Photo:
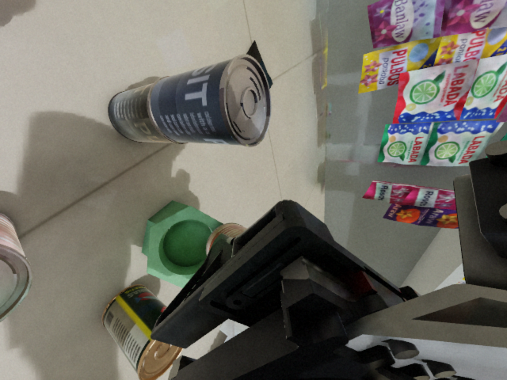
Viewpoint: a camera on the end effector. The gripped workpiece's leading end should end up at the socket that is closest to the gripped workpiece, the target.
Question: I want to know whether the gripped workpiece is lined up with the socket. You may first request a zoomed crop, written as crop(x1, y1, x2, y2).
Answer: crop(140, 150, 370, 380)
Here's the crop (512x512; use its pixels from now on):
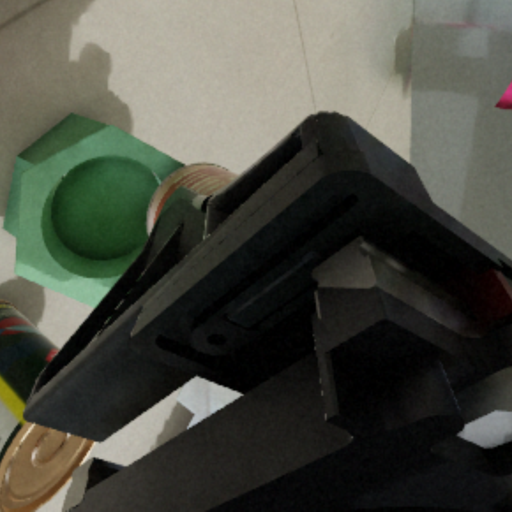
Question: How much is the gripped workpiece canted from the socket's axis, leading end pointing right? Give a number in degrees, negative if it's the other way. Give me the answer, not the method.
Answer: -5
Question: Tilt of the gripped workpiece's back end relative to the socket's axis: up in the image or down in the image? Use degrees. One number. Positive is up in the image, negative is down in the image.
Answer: -4
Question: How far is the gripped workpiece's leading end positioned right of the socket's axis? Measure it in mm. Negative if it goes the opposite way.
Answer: 44.0
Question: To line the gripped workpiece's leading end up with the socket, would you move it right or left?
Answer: Left
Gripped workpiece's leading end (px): (199, 215)
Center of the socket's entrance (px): (108, 215)
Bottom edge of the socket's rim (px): (105, 278)
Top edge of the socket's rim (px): (110, 155)
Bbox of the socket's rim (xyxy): [41, 155, 168, 278]
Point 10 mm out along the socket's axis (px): (107, 219)
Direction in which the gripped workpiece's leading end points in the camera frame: [-0.41, 0.05, 0.91]
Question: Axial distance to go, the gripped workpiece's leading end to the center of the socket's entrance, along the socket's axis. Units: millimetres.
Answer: Hard to tell when looking along the axis: about 0 to 12 mm. A side view would settle it.
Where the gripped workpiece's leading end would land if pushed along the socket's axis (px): (197, 213)
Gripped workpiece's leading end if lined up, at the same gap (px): (108, 217)
